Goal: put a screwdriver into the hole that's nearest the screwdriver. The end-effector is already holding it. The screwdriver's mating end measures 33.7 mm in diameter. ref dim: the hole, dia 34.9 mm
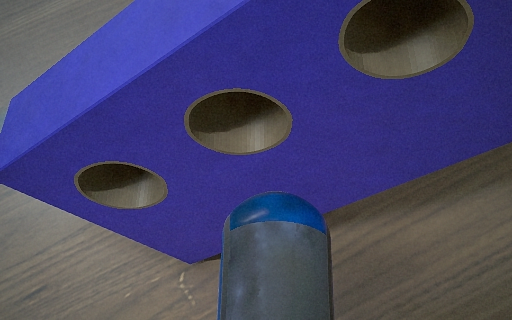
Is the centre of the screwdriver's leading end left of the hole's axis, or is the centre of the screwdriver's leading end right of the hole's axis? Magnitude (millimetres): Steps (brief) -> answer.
Leading end at (275, 200), hole at (238, 124)
Gap along the axis ≈ 31.1 mm
Pushed straight in, it lands at (274, 123)
Its miss has a component of 36.3 px right
Scale that way ≈ 2.85 px/mm
Offset = 36.3 / 2.85 = 12.7 mm
Answer: 12.7 mm right
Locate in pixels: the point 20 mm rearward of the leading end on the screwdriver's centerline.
(275, 258)
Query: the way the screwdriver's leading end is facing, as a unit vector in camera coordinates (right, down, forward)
[0.02, -0.83, 0.55]
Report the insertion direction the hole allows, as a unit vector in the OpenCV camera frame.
[0.01, -0.83, 0.55]
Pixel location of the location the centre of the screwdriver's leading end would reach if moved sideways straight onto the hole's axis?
(236, 201)
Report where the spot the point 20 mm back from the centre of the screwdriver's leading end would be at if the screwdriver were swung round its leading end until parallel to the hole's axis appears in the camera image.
(276, 258)
